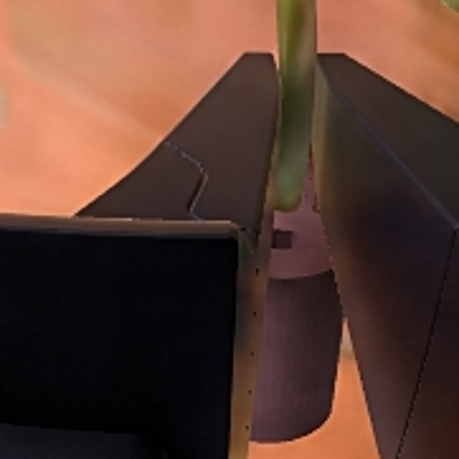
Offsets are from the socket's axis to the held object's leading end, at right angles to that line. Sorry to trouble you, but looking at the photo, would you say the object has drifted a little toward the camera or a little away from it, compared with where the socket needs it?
toward
